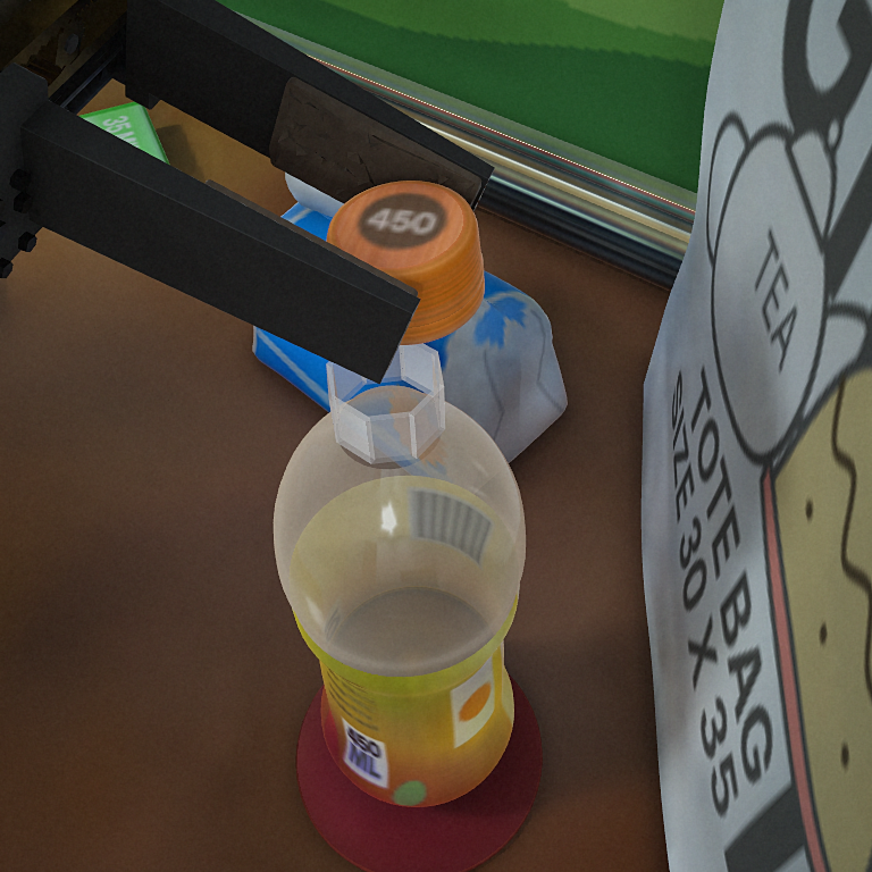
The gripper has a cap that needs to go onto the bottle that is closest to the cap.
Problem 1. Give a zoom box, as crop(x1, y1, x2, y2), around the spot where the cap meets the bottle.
crop(240, 190, 560, 510)
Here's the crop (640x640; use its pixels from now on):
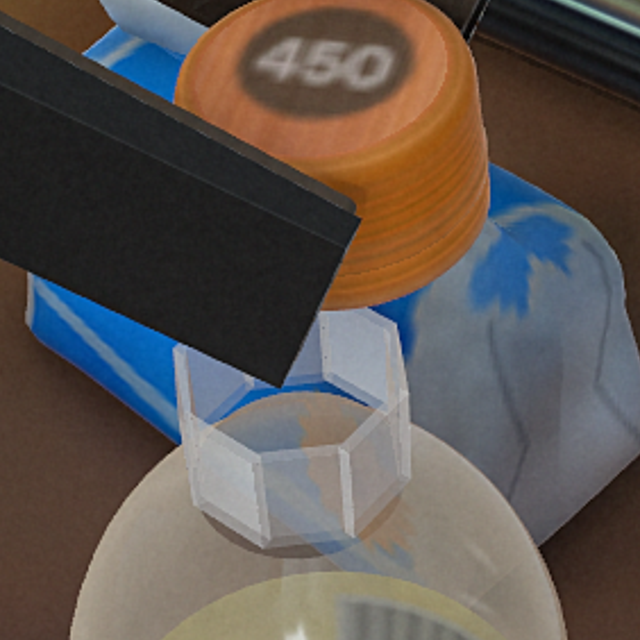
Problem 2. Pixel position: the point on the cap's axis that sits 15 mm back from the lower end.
(325, 98)
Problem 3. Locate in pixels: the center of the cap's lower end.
(343, 205)
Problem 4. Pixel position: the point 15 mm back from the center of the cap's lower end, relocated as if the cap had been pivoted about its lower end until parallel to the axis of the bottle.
(336, 98)
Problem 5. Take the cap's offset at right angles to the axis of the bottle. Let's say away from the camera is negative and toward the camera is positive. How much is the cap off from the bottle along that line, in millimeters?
-13.0 mm
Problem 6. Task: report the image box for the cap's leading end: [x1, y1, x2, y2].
[198, 106, 490, 313]
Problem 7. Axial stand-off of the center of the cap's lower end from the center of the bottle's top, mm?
11.3 mm
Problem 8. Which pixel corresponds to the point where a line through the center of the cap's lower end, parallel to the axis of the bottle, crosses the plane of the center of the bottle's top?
(347, 279)
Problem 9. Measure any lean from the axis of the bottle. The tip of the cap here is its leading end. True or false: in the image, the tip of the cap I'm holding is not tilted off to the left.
True
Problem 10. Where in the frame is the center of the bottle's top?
(289, 370)
